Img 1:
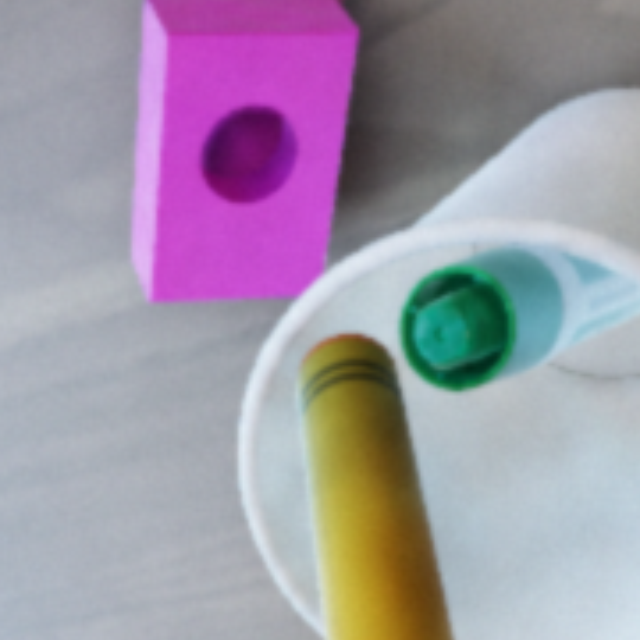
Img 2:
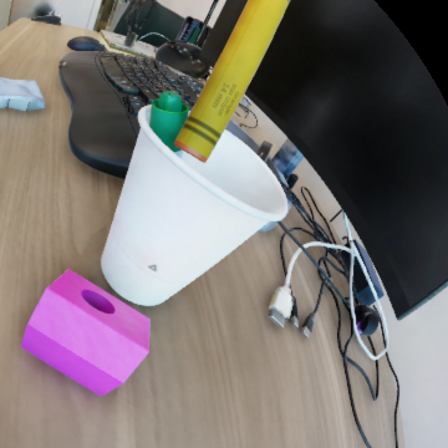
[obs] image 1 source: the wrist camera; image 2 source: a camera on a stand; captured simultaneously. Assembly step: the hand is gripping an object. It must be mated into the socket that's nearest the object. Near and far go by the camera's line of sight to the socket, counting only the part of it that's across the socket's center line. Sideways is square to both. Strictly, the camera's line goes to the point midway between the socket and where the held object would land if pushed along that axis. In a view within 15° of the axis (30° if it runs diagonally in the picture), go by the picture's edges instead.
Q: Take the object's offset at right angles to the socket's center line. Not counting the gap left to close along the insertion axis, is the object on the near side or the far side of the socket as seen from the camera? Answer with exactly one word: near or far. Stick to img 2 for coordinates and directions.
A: near

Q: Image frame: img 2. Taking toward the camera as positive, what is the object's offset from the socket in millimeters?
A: 3.0 mm

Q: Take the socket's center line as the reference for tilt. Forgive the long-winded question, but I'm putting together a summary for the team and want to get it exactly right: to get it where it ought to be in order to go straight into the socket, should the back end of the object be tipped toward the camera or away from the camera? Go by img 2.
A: Away

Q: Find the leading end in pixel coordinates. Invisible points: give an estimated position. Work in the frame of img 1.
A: (346, 377)

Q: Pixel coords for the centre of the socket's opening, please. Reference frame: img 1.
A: (249, 155)

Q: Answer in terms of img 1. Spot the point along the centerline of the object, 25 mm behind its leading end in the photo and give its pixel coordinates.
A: (360, 464)

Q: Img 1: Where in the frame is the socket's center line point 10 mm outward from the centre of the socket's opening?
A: (261, 177)

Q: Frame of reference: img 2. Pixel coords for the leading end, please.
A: (189, 154)

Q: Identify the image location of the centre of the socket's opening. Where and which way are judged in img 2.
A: (98, 301)

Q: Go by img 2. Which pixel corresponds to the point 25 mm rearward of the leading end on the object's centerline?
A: (215, 106)

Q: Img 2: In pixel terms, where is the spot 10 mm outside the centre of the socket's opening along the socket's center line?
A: (108, 284)

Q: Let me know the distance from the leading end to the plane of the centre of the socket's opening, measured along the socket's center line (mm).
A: 80.5

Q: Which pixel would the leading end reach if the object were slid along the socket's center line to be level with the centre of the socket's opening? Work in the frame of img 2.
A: (98, 304)

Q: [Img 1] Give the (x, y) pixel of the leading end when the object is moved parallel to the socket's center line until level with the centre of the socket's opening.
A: (233, 160)

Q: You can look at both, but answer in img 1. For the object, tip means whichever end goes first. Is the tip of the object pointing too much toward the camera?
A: No
